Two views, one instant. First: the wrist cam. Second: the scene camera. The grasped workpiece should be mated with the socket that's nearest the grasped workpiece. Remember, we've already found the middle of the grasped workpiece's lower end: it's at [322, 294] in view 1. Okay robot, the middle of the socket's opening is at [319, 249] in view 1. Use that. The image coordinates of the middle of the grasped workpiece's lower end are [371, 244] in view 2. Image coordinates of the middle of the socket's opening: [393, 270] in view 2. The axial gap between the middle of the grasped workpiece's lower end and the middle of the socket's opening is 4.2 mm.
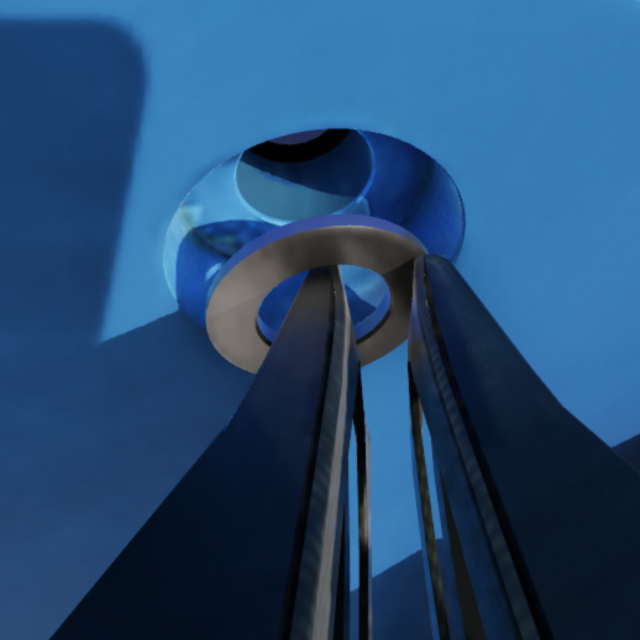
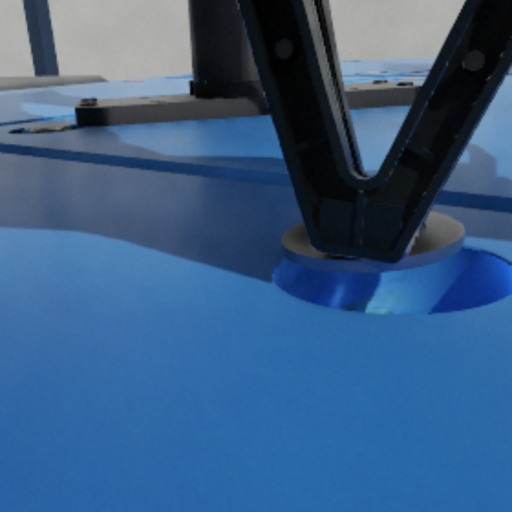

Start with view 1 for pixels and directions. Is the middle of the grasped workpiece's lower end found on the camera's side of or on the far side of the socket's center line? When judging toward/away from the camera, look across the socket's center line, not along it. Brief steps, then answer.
View 1: leading end at [322, 294], socket at [319, 249]
View 2: leading end at [371, 244], socket at [393, 270]
Let g be the gap along the axis, d the offset away from view 1's camera, and s the offset to the right in view 1
s ≈ -0.7 mm
In view 1 it looks 5.6 mm out along the axis: 0.74 g + 0.68 d = 5.6
In view 2 it looks -3.6 mm across the axis (right is positive): -1.0 d - 0.03 s = -3.6
Solving: g = 4.2 mm, d = 3.6 mm
Answer: far side
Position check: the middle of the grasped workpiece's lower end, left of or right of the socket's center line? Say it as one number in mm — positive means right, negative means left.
-0.7
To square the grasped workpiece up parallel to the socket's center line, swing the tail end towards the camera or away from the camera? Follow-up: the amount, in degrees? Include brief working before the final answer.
If it were straight, the grasped workpiece would be seen about 50° from end-on
It's seen about 54° from end-on
Its tail end leans 54 - 50 = 4° away from the camera, so its leading end points towards the camera
Answer: towards, 4°
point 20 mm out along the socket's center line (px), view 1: [344, 386]
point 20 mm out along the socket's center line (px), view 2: [394, 151]
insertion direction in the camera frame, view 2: [0.05, 0.96, 0.26]
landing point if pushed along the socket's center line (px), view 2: [371, 268]
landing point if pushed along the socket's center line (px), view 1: [317, 269]
